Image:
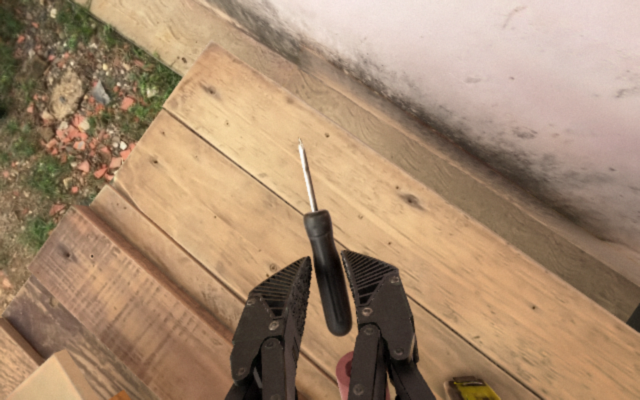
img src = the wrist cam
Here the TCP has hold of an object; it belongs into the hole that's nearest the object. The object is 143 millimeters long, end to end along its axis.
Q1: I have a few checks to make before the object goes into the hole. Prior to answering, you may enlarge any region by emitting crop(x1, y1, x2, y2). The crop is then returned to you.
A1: crop(260, 180, 480, 400)
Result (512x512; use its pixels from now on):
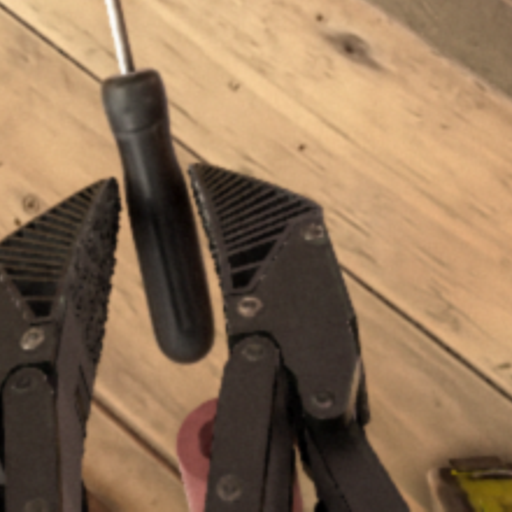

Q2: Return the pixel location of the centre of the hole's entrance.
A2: [231, 436]

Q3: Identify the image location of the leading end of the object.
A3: [190, 359]

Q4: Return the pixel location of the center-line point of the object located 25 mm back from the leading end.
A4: [174, 281]

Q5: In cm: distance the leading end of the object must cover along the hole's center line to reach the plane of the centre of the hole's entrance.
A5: 3.01 cm

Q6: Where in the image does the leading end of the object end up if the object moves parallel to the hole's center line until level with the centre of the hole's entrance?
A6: [208, 439]

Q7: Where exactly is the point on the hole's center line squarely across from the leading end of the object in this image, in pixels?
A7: [214, 356]

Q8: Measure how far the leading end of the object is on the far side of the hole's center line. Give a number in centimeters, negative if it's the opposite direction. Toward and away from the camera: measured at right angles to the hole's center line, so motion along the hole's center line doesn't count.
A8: 0.09

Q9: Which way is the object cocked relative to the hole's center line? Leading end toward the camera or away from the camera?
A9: Toward

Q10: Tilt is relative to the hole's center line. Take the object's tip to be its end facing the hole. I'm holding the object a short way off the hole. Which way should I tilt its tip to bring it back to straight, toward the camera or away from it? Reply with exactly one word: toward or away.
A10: away

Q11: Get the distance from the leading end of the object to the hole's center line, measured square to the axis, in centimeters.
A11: 0.74 cm
